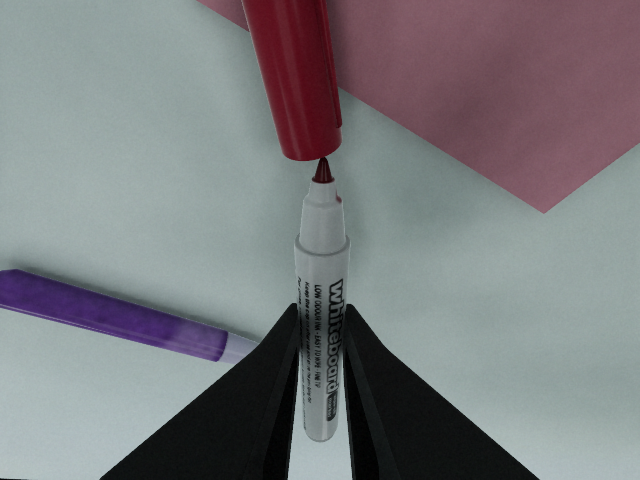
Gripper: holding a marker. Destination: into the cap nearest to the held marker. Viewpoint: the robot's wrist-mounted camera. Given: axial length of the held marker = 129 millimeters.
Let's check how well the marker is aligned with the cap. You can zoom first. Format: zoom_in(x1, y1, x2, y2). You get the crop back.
zoom_in(240, 90, 400, 250)
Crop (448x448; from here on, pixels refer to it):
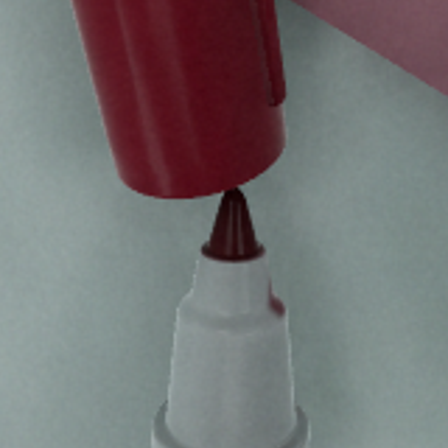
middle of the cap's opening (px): (201,152)
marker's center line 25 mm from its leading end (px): (230,420)
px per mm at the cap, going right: 11.2
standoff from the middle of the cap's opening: 1.9 mm
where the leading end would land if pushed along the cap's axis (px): (230,164)
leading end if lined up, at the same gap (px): (205,170)
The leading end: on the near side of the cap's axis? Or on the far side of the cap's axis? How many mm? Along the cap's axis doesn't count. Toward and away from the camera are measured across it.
near side, 3.3 mm
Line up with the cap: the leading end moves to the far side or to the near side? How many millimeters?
far side, 3.3 mm
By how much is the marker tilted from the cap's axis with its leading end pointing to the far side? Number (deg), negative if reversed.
11
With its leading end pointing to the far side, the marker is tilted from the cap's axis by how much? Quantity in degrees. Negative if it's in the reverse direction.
11
